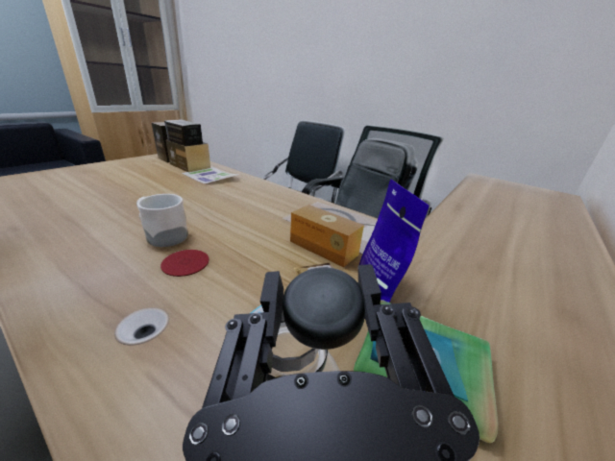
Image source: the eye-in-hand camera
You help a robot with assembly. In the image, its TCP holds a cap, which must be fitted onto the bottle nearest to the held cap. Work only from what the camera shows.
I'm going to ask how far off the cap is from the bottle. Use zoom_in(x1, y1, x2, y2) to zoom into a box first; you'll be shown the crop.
zoom_in(200, 210, 410, 420)
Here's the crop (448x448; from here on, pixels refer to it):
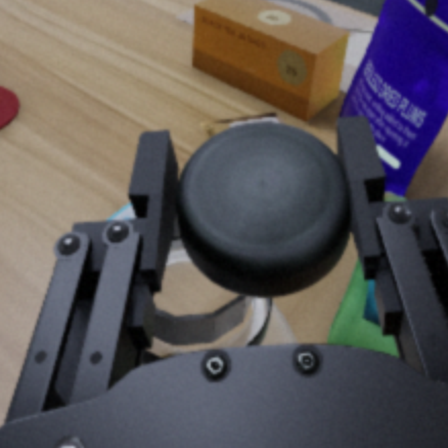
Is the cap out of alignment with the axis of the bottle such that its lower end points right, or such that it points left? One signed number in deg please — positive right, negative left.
7
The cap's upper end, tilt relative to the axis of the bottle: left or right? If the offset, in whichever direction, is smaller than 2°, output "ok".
Left
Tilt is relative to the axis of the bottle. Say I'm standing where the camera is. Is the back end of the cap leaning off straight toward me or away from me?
Toward
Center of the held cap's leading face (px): [264, 214]
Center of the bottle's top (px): [188, 259]
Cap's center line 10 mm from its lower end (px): [263, 190]
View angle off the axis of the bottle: 41°
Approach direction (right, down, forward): [-0.06, 0.88, 0.48]
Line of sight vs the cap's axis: 33°
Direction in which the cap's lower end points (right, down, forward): [0.07, 0.75, 0.65]
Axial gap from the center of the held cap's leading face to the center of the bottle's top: 16.8 mm
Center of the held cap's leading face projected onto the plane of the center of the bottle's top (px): [258, 263]
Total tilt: 14°
